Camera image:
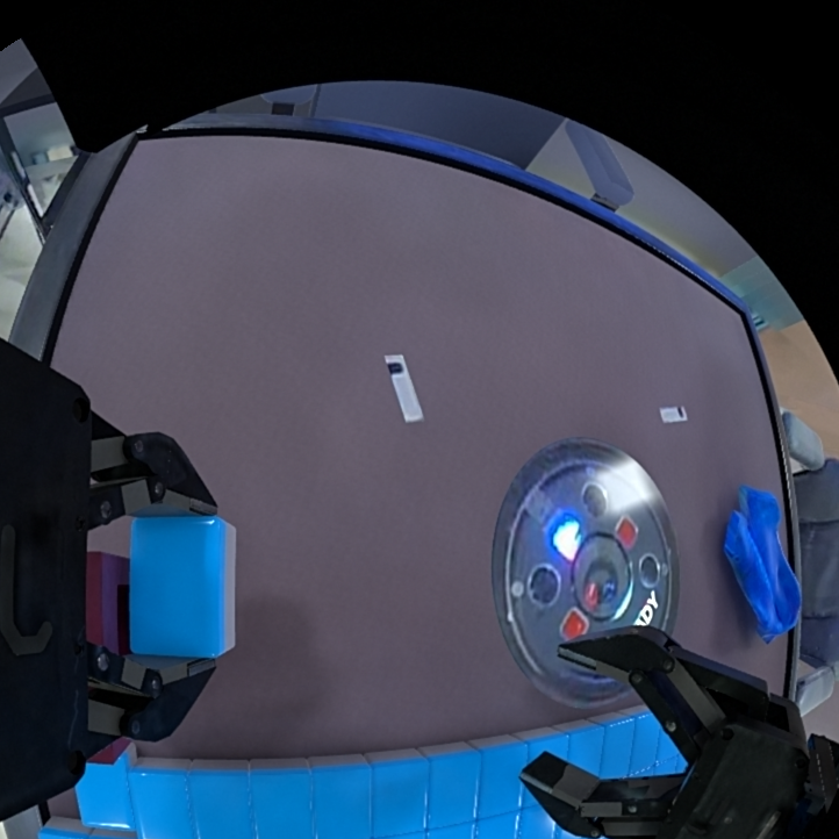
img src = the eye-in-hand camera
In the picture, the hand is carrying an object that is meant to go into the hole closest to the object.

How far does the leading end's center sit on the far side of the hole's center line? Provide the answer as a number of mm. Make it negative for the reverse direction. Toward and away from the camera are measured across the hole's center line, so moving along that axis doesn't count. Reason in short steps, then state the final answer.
Leading end at [143, 585], hole at [128, 649]
Gap along the axis ≈ 7.0 mm
Pushed straight in, it lands at [127, 585]
Its miss has a component of 1.8 px toward the camera
Scale that way ≈ 0.7 px/mm
Offset = 1.8 / 0.7 = 2.6 mm
Answer: -2.6
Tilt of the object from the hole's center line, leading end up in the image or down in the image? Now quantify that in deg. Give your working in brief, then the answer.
Leading end at [143, 585]
30 mm back along its center line: [211, 586]
If it were straight, that would be at [214, 586]
The difference has a component of 1.7 px down in the image
At about 2.54 px/mm, that's 1.7 / 2.54 = 0.7 mm
Its rear end leans asin(0.7 / 30) = 1° that way, so its leading end points up in the image
Answer: up, 1 deg
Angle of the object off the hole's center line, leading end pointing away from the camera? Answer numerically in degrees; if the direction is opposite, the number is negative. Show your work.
If it were straight, the object would be seen about 75° from end-on
It's seen about 65° from end-on
Its rear end leans 75 - 65 = 10° toward the camera, so its leading end points away from the camera
Answer: 10
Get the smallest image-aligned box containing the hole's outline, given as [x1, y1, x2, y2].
[116, 584, 141, 722]
